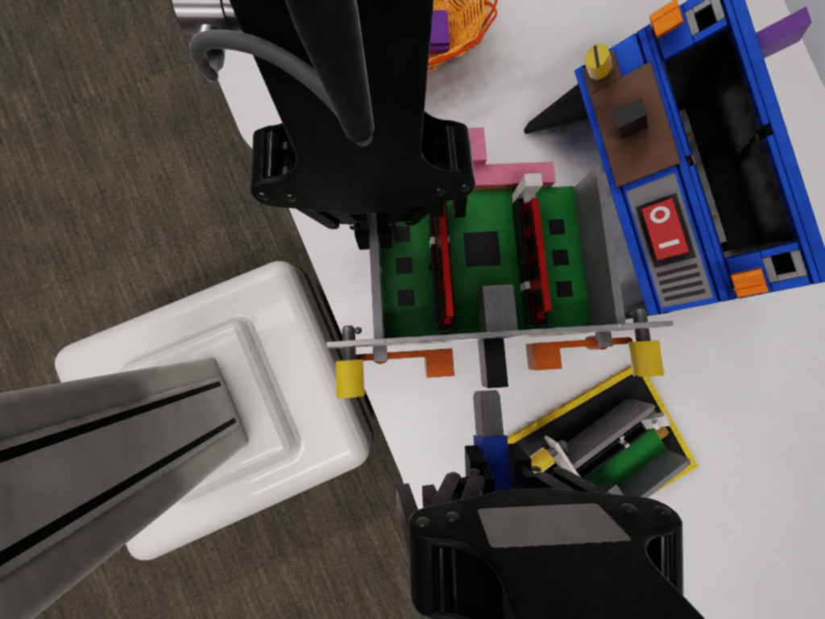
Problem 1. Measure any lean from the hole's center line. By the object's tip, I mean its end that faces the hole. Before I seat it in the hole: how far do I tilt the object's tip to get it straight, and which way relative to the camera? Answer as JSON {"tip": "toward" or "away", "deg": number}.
{"tip": "toward", "deg": 6}
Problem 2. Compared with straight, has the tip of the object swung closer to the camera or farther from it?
farther
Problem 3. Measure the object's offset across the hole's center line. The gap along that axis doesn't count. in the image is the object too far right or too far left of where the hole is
too far left
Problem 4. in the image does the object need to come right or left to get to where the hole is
right
